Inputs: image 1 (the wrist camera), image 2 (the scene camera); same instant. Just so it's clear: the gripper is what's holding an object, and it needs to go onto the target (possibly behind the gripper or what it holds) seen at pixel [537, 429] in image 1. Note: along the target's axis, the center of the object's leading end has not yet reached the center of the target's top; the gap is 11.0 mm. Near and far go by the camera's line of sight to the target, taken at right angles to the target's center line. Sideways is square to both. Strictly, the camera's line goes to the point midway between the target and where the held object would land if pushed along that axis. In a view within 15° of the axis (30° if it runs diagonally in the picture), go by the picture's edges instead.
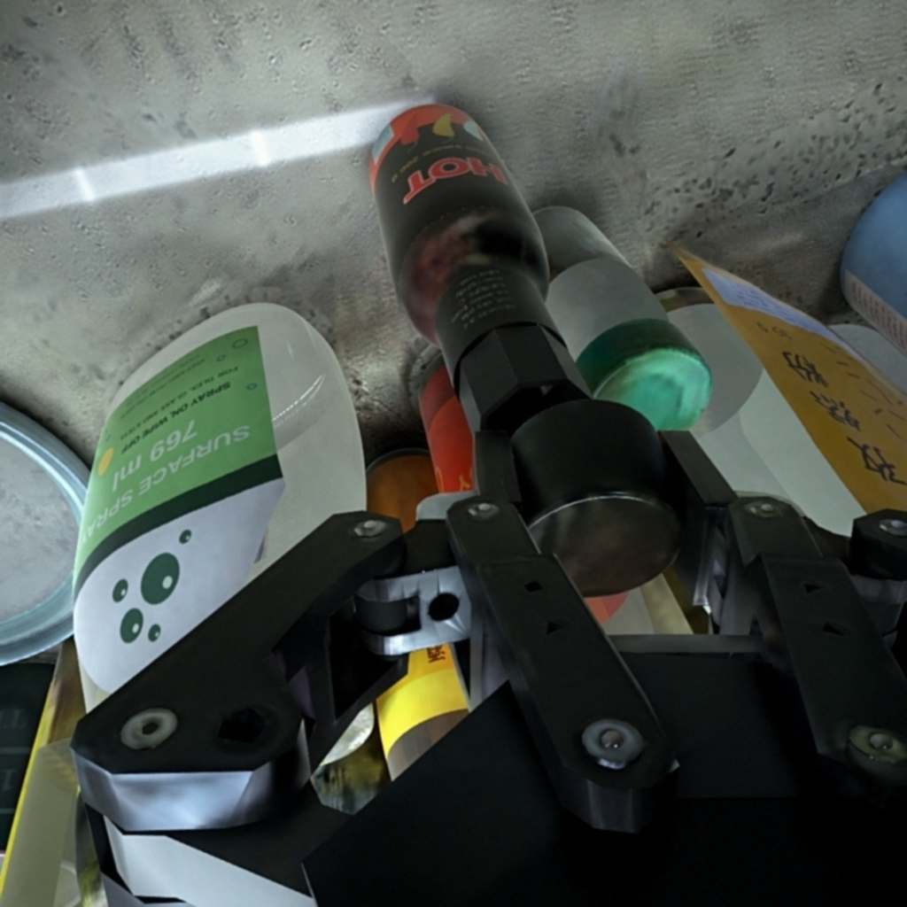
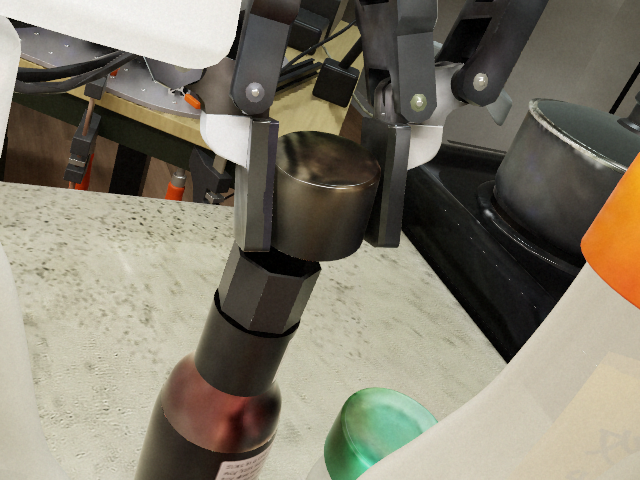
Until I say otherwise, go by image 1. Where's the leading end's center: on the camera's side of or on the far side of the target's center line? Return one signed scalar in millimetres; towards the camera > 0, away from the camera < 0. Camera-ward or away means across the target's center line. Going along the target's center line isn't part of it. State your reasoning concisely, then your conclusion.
Image 1: leading end at x=580, y=458, target at x=537, y=429
Image 2: leading end at x=310, y=227, target at x=278, y=252
Let g be the gap along the axis, d the offset away from image 1's camera, and s the offset to the right in image 1
s ≈ 6.0 mm
In image 1 it looks 9.6 mm out along the axis: 0.68 g + 0.73 d - 0.02 s = 9.6
In image 2 it looks 10.6 mm out along the axis: 0.86 g - 0.36 d + 0.37 s = 10.6
Solving: g = 11.0 mm, d = 3.0 mm
Answer: -3.0
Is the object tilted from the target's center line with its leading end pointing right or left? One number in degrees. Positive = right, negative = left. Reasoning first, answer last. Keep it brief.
Leading end at x=580, y=458
20 mm back along its center line: x=594, y=528
If it were straight, that would be at x=612, y=524
The difference has a component of 17.5 px left
At about 5.07 px/mm, that's 17.5 / 5.07 = 3.5 mm
Its tail end leans asin(3.5 / 20) = 10° that way, so its leading end points right
Answer: 10
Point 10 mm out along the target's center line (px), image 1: x=549, y=458
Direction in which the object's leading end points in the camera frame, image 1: [-0.03, -0.70, 0.72]
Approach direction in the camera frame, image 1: [-0.19, -0.65, 0.73]
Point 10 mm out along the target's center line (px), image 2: x=288, y=226
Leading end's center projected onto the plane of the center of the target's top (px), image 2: x=298, y=255
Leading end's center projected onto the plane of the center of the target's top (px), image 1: x=565, y=426
